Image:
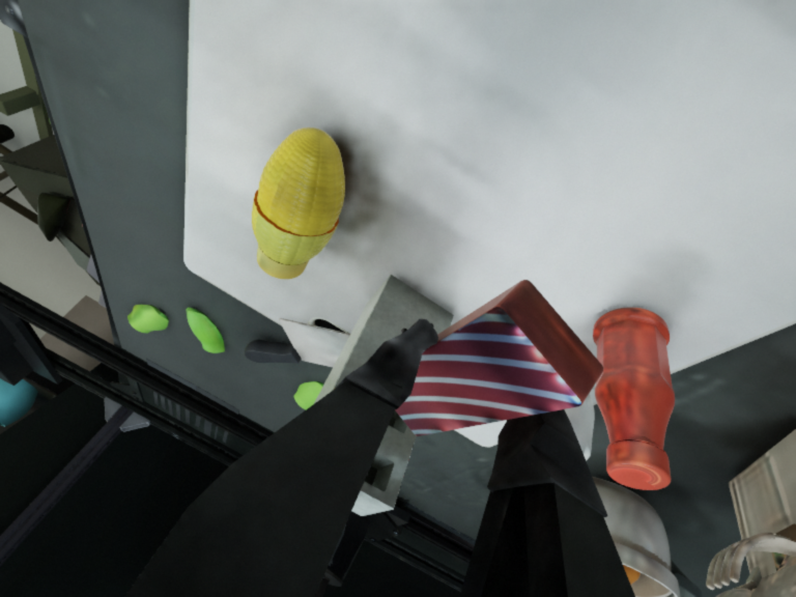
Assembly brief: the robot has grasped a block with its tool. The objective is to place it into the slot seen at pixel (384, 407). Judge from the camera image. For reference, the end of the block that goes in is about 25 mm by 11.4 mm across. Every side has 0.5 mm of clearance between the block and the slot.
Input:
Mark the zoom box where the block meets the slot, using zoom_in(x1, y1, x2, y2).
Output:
zoom_in(230, 90, 640, 500)
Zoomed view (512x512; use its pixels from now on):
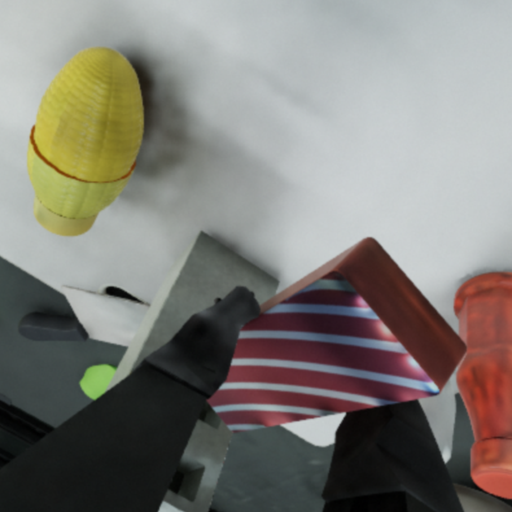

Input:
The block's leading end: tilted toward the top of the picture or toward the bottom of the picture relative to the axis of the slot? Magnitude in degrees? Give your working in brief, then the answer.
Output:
Leading end at (217, 386)
50 mm back along its center line: (314, 347)
If it were straight, that would be at (327, 315)
The difference has a component of 34.9 px toward the bottom of the picture
At about 4.42 px/mm, that's 34.9 / 4.42 = 7.9 mm
Its back end leans asin(7.9 / 50) = 9° that way, so its leading end points toward the top of the picture
=> 9° up

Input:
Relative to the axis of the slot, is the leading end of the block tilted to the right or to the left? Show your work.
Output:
Leading end at (217, 386)
50 mm back along its center line: (314, 347)
If it were straight, that would be at (327, 315)
The difference has a component of 15.8 px to the left
At about 3.98 px/mm, that's 15.8 / 3.98 = 4.0 mm
Its back end leans asin(4.0 / 50) = 5° that way, so its leading end points to the right
=> right

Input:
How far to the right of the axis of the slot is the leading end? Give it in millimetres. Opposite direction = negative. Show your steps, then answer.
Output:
Leading end at (217, 386), slot at (193, 397)
Gap along the axis ≈ 36.0 mm
Pushed straight in, it lands at (168, 418)
Its miss has a component of 24.0 px to the left
Scale that way ≈ 2.62 px/mm
Offset = 24.0 / 2.62 = 9.2 mm
=> -9.2

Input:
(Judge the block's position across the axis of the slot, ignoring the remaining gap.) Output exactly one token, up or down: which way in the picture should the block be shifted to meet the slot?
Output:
up

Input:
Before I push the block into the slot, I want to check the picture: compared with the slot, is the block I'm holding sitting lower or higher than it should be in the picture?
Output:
lower

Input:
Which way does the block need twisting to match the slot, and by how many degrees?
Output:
Counterclockwise, 22°

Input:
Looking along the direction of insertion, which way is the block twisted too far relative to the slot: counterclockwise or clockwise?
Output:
clockwise

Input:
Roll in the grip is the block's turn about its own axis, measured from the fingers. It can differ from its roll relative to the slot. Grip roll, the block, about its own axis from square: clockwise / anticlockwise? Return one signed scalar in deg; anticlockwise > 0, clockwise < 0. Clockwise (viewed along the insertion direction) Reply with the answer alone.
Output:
-21
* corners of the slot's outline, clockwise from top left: (169, 365), (228, 399), (217, 430), (155, 394)
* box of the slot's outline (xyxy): [155, 365, 228, 430]
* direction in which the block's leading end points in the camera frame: [-0.38, 0.38, 0.85]
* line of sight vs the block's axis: 25°
